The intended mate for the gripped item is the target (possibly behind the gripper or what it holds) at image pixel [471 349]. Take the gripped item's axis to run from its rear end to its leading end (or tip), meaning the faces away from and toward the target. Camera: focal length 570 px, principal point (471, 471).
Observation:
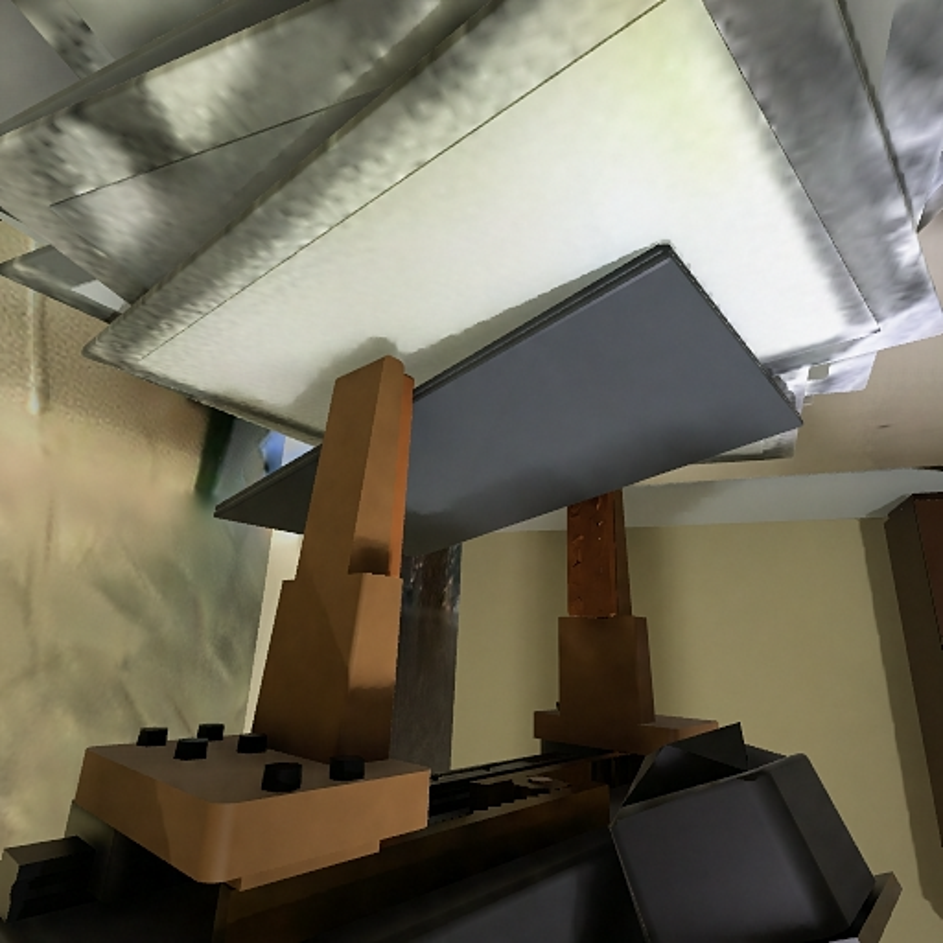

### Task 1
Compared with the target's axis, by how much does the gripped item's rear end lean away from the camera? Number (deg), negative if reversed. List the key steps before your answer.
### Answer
If it were straight, the gripped item would be seen about 72° from end-on
It's seen about 66° from end-on
Its rear end leans 72 - 66 = 6° toward the camera, so its leading end points away from the camera
=> -6

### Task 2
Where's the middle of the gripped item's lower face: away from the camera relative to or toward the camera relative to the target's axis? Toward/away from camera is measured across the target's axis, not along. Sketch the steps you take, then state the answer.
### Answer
Leading end at (485, 463), target at (471, 349)
Gap along the axis ≈ 9.6 mm
Pushed straight on, it lands at (487, 423)
Its miss has a component of 71.8 px away from the camera
Scale that way ≈ 2.17 px/mm
Offset = 71.8 / 2.17 = 33.1 mm
=> Away

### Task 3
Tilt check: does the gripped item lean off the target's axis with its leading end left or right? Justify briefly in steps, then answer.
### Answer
Leading end at (485, 463)
10 mm back along its center line: (490, 505)
If it were straight, that would be at (484, 507)
The difference has a component of 5.7 px right
At about 4.63 px/mm, that's 5.7 / 4.63 = 1.2 mm
Its rear end leans asin(1.2 / 10) = 7° that way, so its leading end points left
=> Left

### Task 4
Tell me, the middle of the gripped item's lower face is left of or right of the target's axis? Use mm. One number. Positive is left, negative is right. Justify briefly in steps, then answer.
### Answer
Leading end at (485, 463), target at (471, 349)
Gap along the axis ≈ 9.6 mm
Pushed straight on, it lands at (487, 423)
Its miss has a component of 18.4 px right
Scale that way ≈ 5.01 px/mm
Offset = 18.4 / 5.01 = 3.7 mm
=> -3.7
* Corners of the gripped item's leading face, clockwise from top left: (213, 506), (665, 237), (800, 413), (417, 549)
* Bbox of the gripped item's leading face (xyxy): [213, 237, 800, 549]
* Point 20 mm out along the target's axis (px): (466, 459)
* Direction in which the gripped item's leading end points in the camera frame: [-0.09, -0.91, 0.40]
